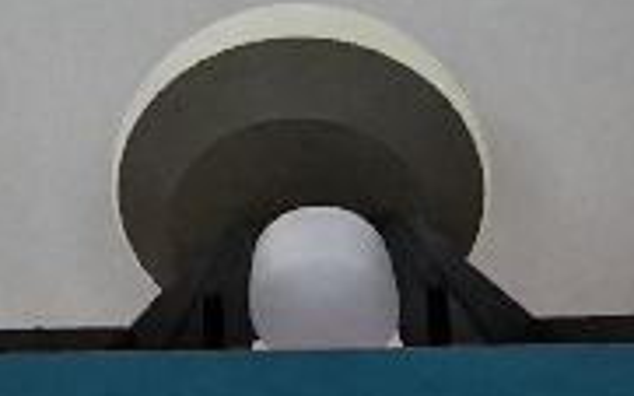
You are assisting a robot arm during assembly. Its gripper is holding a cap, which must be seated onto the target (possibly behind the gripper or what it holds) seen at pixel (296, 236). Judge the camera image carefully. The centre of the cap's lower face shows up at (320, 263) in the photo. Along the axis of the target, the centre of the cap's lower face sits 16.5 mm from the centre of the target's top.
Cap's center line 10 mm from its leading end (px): (322, 293)
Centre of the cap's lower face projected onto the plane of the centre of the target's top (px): (316, 220)
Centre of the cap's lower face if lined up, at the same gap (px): (298, 281)
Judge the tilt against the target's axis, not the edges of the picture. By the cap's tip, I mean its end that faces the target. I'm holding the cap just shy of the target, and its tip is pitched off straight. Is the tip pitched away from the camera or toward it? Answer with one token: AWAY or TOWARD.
AWAY
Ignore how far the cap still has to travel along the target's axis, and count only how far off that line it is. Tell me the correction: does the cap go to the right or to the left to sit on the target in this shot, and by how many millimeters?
To the left, 5.3 millimeters
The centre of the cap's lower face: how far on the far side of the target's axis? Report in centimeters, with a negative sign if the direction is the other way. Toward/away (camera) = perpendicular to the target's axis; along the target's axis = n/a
-0.49
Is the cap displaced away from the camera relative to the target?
No
